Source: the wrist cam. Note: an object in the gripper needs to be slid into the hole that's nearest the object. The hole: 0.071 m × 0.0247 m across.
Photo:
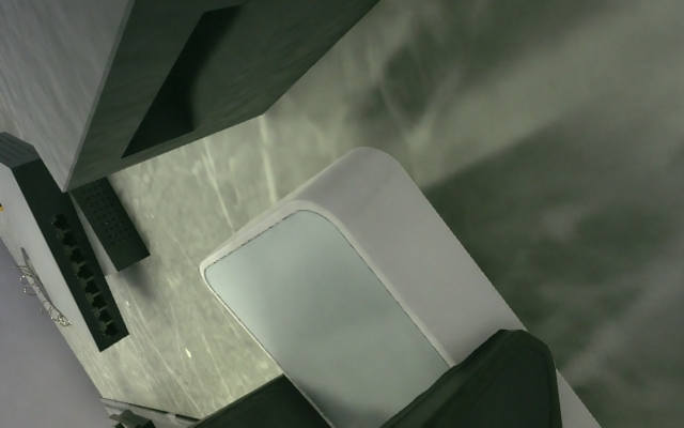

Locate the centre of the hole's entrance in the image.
(197, 90)
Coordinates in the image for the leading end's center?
(268, 210)
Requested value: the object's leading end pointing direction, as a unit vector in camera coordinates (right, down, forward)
[-0.62, -0.77, -0.15]
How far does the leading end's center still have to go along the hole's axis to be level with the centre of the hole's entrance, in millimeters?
33.7 mm
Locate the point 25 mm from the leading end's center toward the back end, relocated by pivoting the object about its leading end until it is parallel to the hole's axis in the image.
(318, 296)
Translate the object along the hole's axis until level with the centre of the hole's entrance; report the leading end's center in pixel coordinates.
(197, 89)
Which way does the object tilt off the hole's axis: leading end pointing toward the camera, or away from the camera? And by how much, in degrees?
toward, 3°
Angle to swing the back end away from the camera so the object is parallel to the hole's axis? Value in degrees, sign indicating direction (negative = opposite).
-3
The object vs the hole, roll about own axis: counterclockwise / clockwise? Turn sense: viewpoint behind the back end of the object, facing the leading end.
clockwise
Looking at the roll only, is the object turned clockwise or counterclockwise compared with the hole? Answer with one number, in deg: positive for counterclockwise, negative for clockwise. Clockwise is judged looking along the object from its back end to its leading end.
-2
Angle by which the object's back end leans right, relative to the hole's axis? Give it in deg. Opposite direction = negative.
9
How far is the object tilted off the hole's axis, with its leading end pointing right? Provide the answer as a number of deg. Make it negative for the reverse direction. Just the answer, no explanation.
-9
